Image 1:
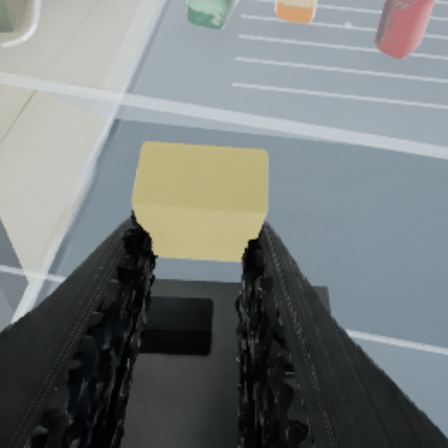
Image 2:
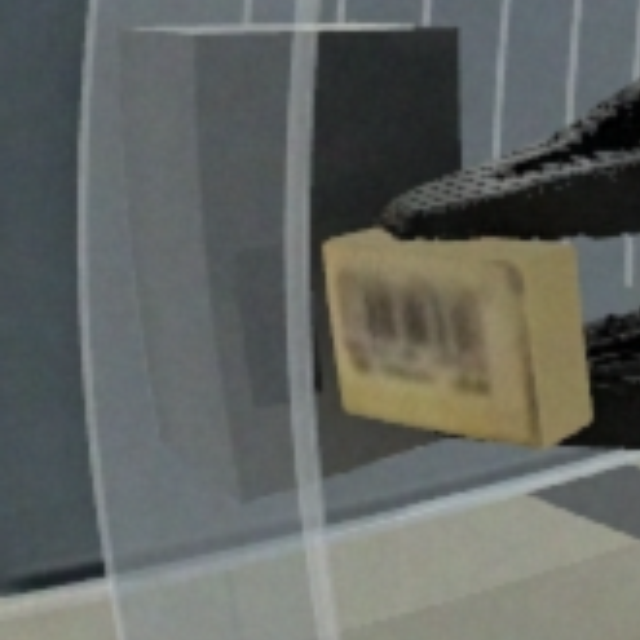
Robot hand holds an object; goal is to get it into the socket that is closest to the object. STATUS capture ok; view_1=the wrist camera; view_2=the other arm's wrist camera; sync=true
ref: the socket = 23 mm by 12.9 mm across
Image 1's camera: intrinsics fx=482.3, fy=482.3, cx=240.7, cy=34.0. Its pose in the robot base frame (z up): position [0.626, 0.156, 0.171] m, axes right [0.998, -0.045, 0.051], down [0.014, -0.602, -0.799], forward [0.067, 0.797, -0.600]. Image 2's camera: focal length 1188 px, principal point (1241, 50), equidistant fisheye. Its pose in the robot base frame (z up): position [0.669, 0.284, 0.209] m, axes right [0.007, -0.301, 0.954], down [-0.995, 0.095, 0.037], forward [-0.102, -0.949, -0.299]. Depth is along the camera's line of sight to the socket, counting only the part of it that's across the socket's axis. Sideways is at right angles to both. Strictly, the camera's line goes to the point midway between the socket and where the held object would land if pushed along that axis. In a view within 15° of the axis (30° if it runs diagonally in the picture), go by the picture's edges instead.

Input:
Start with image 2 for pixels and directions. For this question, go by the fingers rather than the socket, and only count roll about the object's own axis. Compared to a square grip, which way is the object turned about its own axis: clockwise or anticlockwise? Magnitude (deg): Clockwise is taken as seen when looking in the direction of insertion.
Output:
0°

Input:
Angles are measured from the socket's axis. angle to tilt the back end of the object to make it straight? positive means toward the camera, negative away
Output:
+13°

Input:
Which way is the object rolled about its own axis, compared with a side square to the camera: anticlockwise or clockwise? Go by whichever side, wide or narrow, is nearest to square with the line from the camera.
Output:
anticlockwise

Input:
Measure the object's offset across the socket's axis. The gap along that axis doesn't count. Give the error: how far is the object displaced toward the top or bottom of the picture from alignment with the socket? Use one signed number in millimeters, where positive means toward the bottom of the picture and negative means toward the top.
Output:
-5.0 mm

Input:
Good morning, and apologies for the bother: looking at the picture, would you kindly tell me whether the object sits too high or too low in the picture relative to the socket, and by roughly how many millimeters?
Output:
Too high, by 5.0 mm

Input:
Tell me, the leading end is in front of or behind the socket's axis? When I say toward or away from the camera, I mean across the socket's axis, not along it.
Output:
in front

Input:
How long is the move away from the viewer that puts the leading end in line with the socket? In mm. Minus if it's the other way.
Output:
8.0

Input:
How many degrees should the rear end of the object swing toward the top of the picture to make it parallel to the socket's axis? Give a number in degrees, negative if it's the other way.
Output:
-9
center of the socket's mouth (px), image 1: (165, 324)
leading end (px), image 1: (200, 232)
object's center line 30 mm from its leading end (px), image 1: (202, 179)
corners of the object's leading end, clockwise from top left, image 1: (154, 203), (251, 209), (249, 264), (146, 257)
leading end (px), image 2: (358, 318)
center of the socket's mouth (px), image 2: (279, 325)
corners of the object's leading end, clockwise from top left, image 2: (318, 239), (377, 225), (396, 390), (341, 414)
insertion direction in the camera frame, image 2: [-0.95, -0.04, 0.30]
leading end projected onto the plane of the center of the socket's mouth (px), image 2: (247, 272)
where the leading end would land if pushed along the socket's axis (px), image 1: (200, 306)

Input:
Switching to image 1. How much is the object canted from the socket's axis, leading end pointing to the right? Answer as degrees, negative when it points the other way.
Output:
1

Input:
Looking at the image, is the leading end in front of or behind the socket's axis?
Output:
behind

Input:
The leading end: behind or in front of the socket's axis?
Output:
behind
